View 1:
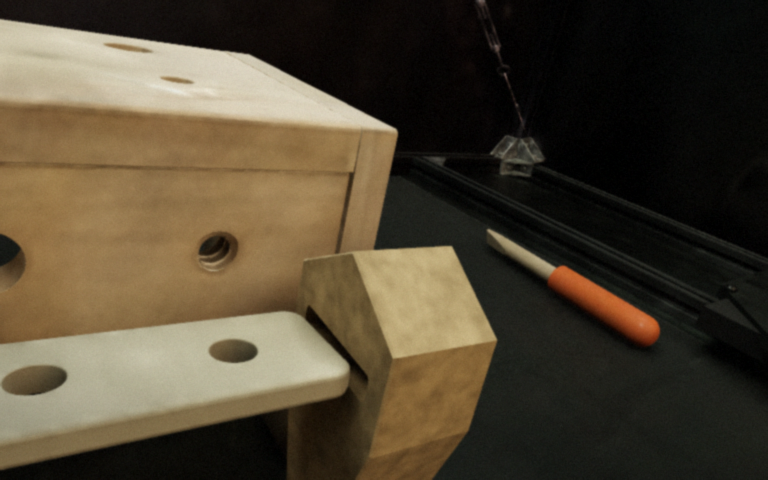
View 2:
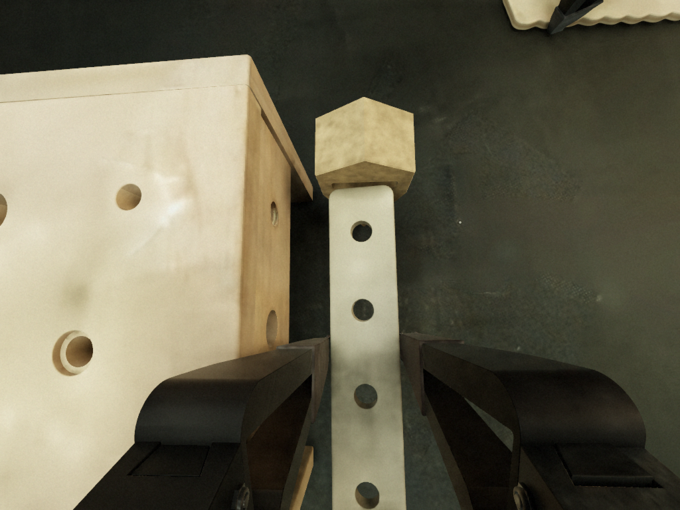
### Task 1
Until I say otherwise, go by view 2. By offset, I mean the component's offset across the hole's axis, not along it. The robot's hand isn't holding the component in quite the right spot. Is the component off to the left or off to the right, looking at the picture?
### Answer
It's off to the left.
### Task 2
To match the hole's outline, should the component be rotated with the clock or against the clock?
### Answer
with
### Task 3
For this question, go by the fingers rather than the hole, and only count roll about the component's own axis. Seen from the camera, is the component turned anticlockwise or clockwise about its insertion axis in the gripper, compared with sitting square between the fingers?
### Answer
Anticlockwise
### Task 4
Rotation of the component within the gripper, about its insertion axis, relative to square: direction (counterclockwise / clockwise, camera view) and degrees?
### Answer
counterclockwise, 5°
